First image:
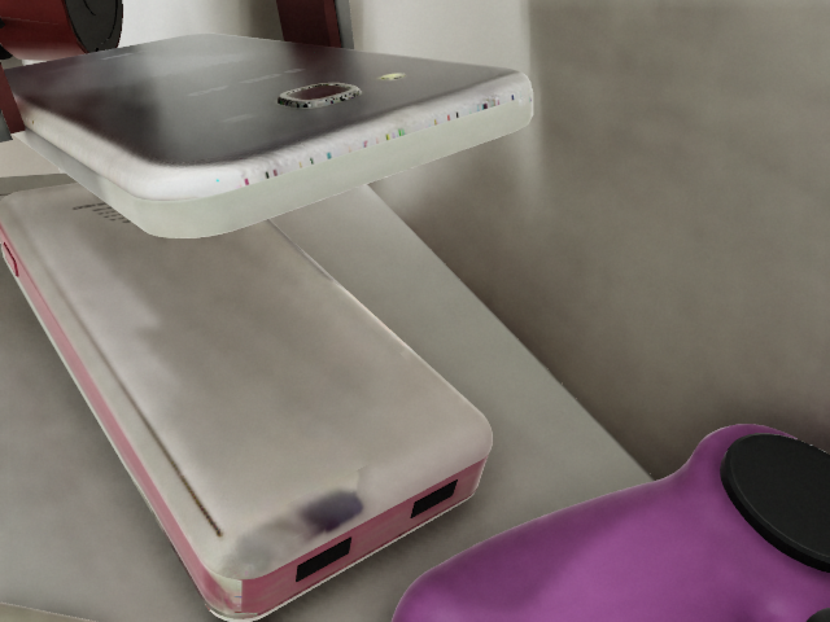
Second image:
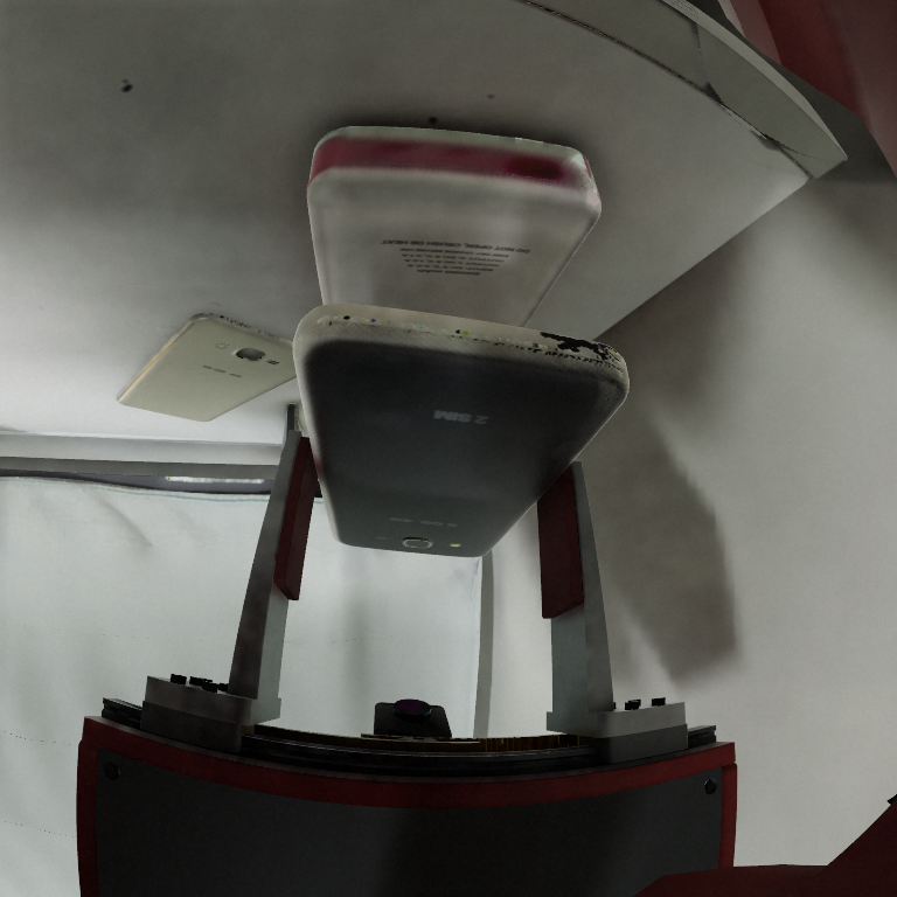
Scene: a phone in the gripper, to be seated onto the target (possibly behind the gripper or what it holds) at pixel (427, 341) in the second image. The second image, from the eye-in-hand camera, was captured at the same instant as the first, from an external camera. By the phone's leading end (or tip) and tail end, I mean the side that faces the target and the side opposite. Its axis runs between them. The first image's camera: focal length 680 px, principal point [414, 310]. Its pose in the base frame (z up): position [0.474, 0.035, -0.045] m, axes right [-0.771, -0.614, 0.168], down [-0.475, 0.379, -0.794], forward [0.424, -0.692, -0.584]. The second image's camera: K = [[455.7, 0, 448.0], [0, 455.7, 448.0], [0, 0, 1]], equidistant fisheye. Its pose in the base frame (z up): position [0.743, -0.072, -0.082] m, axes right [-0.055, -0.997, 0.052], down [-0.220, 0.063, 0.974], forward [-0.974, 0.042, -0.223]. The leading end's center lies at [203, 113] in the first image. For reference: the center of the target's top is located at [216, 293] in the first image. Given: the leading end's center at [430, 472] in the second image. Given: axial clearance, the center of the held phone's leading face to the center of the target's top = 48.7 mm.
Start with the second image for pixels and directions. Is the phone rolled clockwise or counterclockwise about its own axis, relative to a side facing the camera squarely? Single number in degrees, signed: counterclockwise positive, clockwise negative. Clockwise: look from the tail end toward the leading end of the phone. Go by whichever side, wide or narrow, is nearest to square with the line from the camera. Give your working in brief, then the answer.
Across its leading end, its midline runs from [320, 460] to [535, 484]
Square to the camera, that would run from [322, 464] to [537, 480]
So it's rolled about 6° clockwise
Answer: -6
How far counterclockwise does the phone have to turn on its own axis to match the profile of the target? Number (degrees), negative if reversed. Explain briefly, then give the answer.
Across its leading end, its midline runs from [320, 460] to [535, 484]
Matched to the target, that would run from [320, 460] to [535, 484]
So it's rolled about 0°
Answer: 0
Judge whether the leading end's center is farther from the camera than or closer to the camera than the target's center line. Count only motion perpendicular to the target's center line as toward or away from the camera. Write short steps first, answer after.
The second image: leading end at [430, 472], target at [427, 341]
The first image: leading end at [203, 113], target at [216, 293]
Let g be the gap along the axis, d the offset away from the second image's camera, and s the offset to the right in the second image
s ≈ -1.1 mm
In the second image it looks 42.2 mm out along the axis: 0.9 g + 0.44 d = 42.2
In the first image it looks 40.6 mm out along the axis: 0.81 g - 0.49 d + 0.32 s = 40.6
Solving: g = 48.5 mm, d = -3.4 mm
Answer: Closer
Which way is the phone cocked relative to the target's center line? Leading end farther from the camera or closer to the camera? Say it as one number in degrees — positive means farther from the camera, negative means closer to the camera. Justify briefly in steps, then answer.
If it were straight, the phone would be seen about 80° from end-on
It's seen about 65° from end-on
Its tail end leans 80 - 65 = 15° closer to the camera, so its leading end points farther from the camera
Answer: 15
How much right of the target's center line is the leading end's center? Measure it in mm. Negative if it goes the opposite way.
-1.1
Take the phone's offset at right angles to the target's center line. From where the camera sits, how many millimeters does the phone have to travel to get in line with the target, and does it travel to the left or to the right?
1.1 mm, to the right
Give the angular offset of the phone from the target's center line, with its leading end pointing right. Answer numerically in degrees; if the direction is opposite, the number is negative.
6
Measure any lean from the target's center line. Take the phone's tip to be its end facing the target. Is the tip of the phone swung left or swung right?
It's swung right.
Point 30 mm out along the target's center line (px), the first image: [216, 192]
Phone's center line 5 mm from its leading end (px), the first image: [198, 90]
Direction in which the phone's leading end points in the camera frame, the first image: [0.10, 0.86, 0.50]
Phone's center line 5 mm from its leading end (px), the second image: [429, 486]
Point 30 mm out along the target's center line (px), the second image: [431, 420]
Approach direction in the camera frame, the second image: [-0.05, -0.97, 0.22]
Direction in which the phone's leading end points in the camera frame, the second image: [0.04, -0.88, 0.48]
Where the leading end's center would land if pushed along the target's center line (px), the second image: [424, 338]
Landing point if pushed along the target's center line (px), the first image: [206, 288]
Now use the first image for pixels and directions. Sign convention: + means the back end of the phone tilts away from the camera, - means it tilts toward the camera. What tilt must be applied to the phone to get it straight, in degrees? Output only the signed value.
-10
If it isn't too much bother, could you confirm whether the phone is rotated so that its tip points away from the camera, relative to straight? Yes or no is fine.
No
